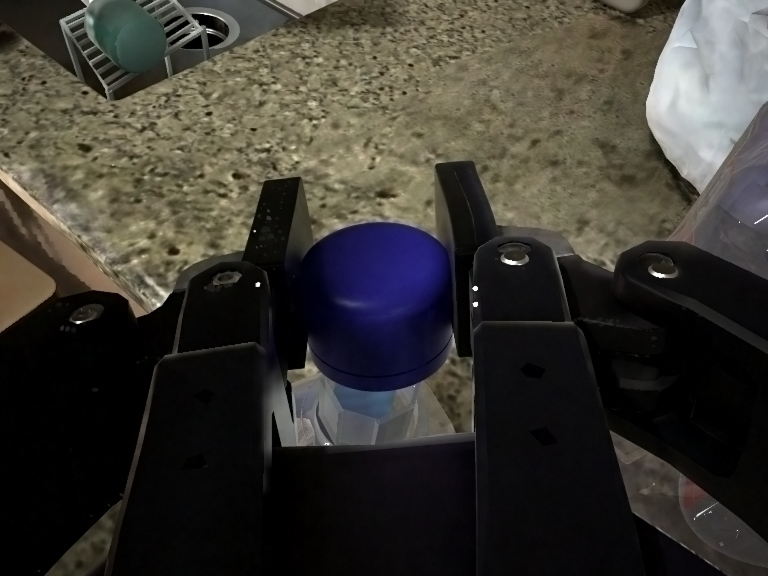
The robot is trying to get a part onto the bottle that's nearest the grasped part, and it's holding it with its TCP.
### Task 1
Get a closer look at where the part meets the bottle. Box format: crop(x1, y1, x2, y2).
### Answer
crop(270, 190, 570, 490)
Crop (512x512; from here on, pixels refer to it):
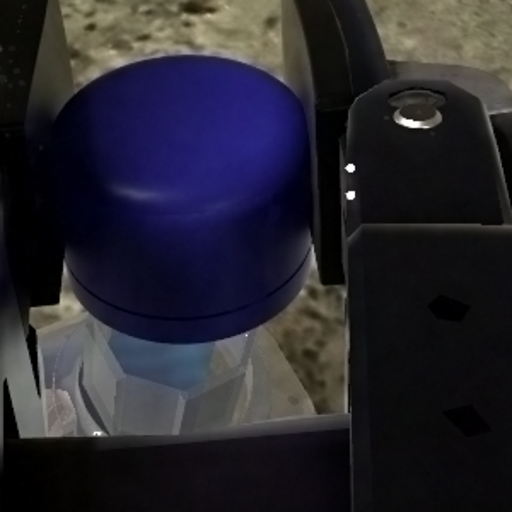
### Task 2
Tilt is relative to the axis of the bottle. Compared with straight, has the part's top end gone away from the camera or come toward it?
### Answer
Away
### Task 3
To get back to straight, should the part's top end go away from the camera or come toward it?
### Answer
Toward
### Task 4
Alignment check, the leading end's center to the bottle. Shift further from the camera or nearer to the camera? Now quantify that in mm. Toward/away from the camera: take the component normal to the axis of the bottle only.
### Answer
further, 2.1 mm
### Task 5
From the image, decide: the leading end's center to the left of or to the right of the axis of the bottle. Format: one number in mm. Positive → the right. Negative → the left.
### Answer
0.4
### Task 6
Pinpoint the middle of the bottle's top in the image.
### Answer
(174, 319)
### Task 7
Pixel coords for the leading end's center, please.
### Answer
(189, 254)
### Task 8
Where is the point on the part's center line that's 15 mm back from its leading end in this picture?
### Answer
(181, 154)
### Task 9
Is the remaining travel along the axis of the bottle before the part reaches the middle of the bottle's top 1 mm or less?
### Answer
no
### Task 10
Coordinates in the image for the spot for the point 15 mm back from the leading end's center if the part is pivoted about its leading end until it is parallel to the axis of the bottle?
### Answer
(202, 178)
